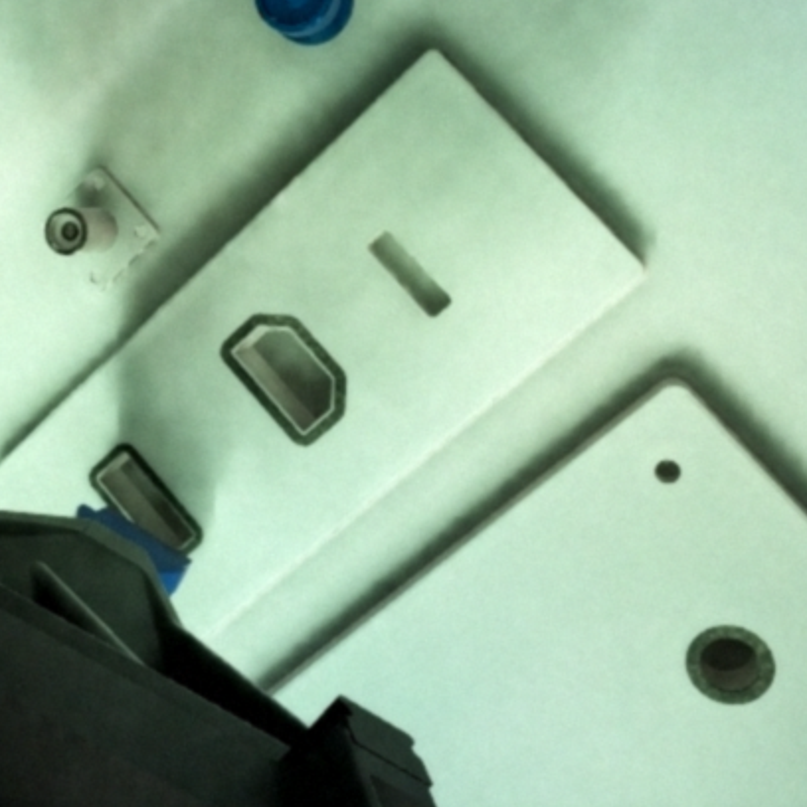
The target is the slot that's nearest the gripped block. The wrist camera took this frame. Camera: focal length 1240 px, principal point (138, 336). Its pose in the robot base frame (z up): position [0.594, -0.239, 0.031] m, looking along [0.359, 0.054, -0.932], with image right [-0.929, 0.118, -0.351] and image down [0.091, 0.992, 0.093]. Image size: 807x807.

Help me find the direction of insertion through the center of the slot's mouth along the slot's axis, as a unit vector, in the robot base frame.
[0.00, 0.00, -1.00]
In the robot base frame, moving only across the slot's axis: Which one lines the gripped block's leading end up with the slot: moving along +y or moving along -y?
-y
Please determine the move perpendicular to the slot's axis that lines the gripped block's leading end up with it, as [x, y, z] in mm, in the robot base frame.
[1.9, -5.7, 0.0]
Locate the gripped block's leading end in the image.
(141, 548)
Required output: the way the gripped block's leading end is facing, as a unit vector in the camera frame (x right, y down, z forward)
[0.36, -0.04, 0.93]
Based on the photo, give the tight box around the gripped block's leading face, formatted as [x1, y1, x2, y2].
[90, 505, 192, 592]
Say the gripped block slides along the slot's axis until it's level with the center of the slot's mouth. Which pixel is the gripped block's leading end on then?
(158, 536)
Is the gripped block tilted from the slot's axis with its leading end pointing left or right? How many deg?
right, 0.7°
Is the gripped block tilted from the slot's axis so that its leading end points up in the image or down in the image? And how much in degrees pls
down, 3.1°
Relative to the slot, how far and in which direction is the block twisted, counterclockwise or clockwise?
It's twisted 19.8° counterclockwise.
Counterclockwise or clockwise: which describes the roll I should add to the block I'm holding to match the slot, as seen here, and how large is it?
Clockwise, 19.8°.
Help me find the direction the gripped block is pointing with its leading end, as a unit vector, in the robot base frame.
[-0.01, 0.05, -1.00]
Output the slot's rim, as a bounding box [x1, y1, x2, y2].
[98, 454, 191, 558]
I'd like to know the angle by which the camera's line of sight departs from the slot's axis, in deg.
24.2°
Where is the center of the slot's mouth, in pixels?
(144, 506)
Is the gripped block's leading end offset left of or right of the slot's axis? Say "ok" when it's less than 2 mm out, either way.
right
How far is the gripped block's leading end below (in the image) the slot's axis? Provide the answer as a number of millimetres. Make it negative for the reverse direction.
5.4
